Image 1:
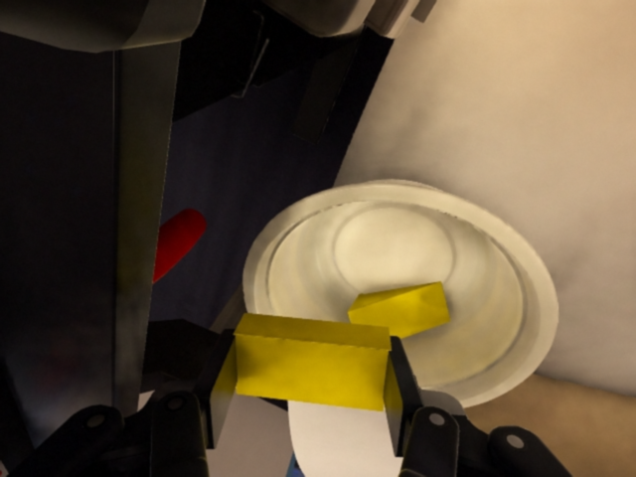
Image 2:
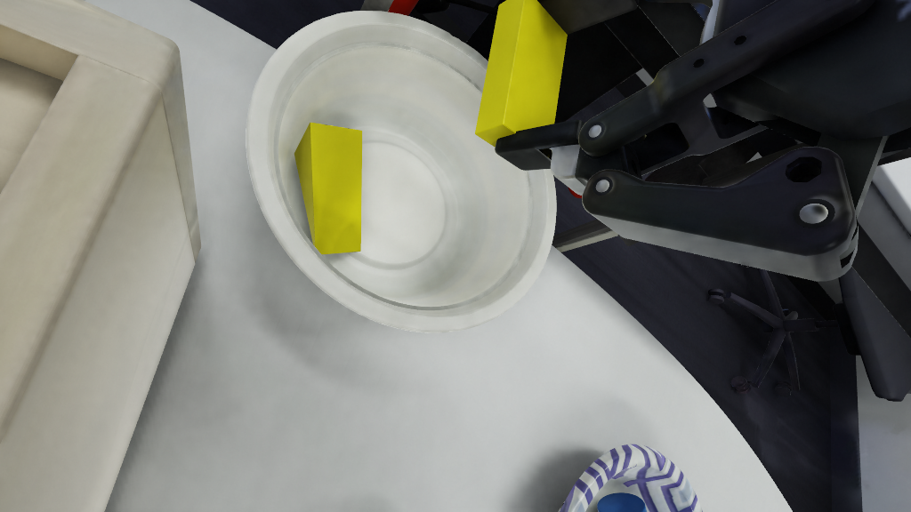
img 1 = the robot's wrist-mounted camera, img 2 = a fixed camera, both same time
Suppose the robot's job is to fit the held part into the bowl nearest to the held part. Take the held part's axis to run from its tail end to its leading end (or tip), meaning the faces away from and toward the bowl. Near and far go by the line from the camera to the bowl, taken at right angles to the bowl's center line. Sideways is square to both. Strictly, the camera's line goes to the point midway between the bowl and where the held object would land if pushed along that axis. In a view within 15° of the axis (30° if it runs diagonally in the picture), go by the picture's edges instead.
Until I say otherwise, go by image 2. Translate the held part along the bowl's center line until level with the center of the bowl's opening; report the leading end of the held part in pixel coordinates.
[465, 126]
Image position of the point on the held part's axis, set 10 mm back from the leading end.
[528, 78]
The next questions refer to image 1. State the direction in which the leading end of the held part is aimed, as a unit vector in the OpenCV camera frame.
[0.11, -0.35, 0.93]
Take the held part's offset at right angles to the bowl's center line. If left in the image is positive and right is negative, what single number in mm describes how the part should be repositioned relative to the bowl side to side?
-28 mm
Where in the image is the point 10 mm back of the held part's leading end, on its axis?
[311, 365]
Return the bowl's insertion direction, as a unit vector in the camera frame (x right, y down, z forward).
[0.25, -0.54, 0.80]
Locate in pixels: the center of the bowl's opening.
[382, 323]
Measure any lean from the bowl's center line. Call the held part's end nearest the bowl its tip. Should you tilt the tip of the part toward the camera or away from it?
toward
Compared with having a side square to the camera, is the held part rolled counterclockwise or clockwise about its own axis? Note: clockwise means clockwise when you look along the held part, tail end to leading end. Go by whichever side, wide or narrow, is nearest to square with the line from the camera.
Counterclockwise
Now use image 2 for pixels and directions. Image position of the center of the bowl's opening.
[433, 163]
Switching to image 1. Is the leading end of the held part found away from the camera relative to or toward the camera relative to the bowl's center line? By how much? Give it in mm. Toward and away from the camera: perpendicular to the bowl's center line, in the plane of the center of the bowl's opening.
Toward, 12 mm
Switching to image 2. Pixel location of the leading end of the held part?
[510, 86]
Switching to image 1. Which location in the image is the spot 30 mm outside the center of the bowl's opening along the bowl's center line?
[375, 373]
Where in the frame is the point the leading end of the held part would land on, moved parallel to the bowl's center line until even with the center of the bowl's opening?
[332, 293]
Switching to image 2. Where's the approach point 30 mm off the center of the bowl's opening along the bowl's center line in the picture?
[468, 133]
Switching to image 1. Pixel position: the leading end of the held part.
[314, 348]
